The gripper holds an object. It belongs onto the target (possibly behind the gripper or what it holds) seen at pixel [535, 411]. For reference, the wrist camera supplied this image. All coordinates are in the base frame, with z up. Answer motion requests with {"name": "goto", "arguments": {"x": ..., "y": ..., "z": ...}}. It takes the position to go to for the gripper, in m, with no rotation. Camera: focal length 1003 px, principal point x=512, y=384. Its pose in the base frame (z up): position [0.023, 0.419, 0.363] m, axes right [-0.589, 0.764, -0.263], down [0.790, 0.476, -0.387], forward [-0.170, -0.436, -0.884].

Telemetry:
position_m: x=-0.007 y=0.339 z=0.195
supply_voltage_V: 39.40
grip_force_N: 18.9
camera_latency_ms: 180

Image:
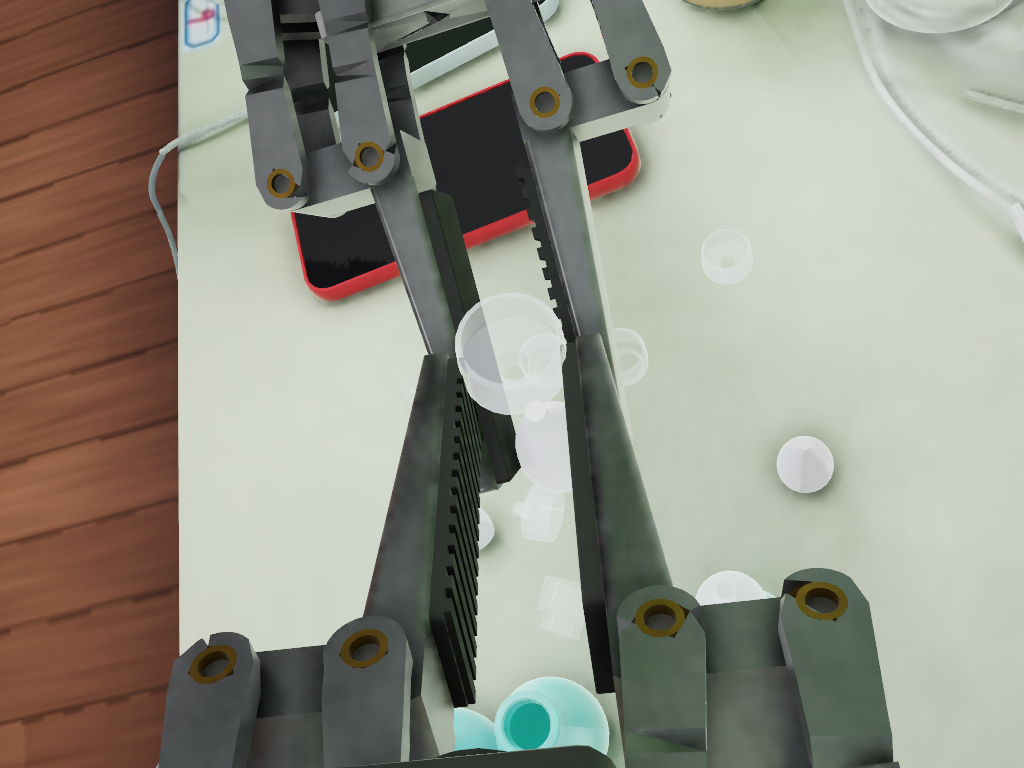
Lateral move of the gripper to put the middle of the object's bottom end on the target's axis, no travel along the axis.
{"name": "goto", "arguments": {"x": -0.007, "y": 0.338, "z": 0.195}}

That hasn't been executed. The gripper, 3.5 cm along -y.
{"name": "goto", "arguments": {"x": -0.007, "y": 0.304, "z": 0.195}}

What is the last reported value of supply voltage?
39.40 V
